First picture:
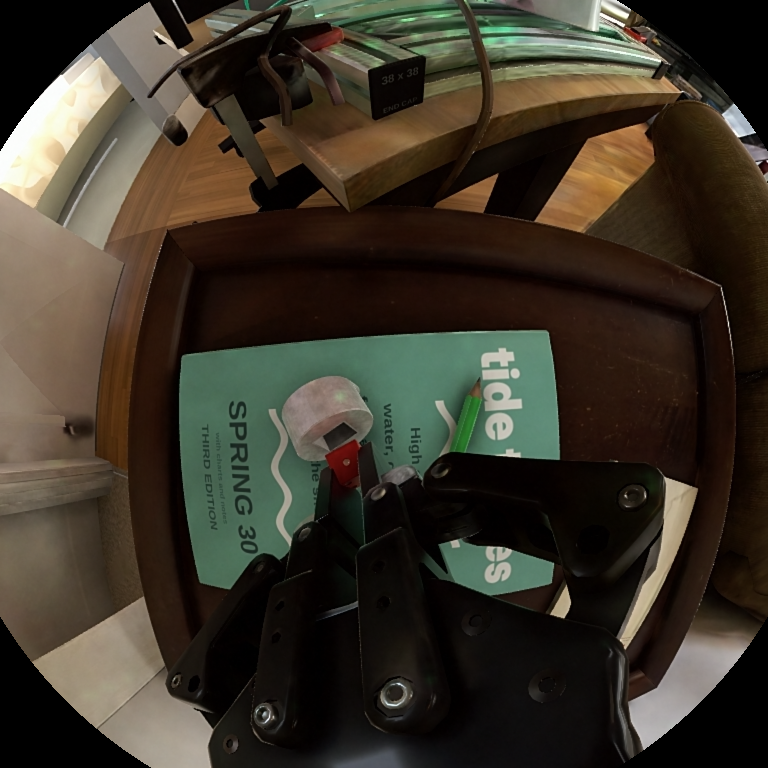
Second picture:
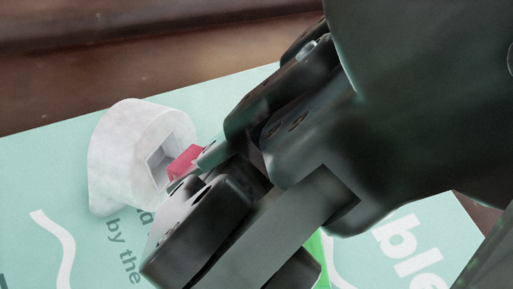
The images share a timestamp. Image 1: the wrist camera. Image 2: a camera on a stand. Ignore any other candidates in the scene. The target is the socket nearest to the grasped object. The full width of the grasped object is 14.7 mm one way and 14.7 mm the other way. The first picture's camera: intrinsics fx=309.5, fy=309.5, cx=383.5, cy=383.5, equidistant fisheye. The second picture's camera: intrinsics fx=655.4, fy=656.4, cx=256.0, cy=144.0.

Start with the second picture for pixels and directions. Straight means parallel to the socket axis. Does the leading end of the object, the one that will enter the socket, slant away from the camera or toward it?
away

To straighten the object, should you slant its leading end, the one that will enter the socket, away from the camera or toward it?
toward

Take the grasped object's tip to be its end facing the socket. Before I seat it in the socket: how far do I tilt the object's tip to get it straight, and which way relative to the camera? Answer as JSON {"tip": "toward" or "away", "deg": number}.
{"tip": "toward", "deg": 3}

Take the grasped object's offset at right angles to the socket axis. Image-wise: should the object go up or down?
Up

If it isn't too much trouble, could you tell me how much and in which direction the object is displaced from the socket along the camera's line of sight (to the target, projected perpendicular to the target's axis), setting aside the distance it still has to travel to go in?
1.6 mm away from the camera

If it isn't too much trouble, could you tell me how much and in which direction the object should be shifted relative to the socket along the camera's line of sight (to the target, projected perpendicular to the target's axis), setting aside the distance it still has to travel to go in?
1.6 mm toward the camera

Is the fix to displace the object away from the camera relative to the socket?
No

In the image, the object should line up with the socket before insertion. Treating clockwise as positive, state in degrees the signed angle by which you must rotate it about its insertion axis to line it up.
-6°

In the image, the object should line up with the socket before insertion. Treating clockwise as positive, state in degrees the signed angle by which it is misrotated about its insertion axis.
+6°

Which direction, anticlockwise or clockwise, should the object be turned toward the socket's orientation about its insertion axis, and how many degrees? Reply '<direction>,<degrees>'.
anticlockwise,6
